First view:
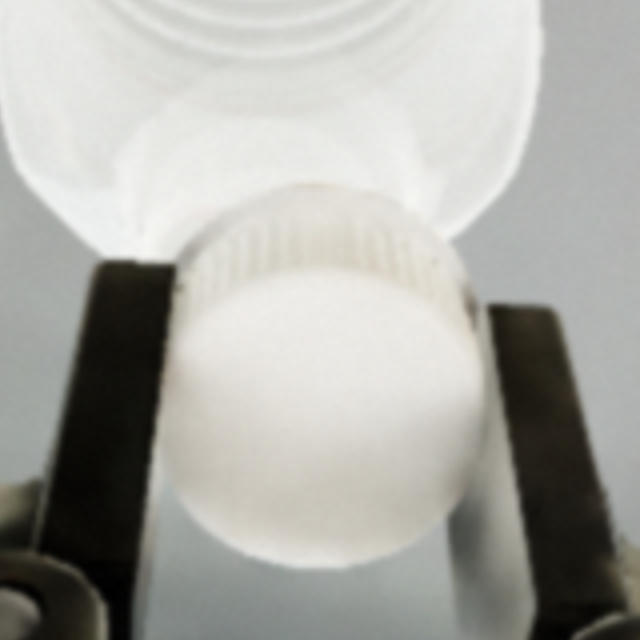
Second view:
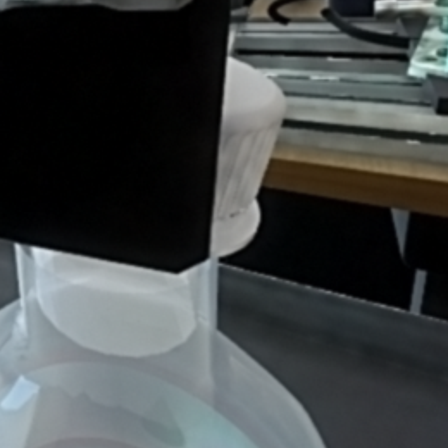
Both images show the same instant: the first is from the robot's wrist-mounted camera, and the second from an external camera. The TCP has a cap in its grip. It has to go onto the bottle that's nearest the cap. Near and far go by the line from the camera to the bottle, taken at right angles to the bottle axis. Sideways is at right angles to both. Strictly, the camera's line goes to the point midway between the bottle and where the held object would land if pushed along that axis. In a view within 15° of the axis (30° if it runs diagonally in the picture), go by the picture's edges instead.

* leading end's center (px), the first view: (314, 336)
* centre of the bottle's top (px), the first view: (263, 302)
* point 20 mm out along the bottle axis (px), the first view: (261, 449)
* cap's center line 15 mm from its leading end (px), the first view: (320, 419)
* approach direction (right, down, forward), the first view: [0.03, -0.55, 0.83]
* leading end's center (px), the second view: (126, 184)
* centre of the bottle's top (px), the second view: (107, 216)
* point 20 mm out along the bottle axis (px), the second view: (100, 88)
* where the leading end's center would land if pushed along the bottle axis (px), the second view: (128, 238)
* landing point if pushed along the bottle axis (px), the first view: (312, 279)

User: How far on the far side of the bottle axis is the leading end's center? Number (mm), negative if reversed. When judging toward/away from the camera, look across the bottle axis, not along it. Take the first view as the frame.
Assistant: -2

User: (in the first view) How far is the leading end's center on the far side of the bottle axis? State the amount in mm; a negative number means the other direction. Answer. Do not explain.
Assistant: -2

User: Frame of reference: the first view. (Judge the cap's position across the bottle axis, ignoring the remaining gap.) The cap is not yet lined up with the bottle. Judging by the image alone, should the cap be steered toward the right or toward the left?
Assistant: Toward the left

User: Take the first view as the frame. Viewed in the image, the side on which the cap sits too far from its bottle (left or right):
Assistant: Right

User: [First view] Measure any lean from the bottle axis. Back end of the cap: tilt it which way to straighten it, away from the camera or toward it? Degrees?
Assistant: Away from the camera, 11°

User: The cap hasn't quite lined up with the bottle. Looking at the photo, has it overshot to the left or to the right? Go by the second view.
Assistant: It has overshot to the right.

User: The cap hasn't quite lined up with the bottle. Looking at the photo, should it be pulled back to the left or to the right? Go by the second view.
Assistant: It should be pulled back to the left.

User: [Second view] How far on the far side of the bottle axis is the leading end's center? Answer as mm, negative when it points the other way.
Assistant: -4

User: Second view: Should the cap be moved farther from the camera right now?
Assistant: Yes
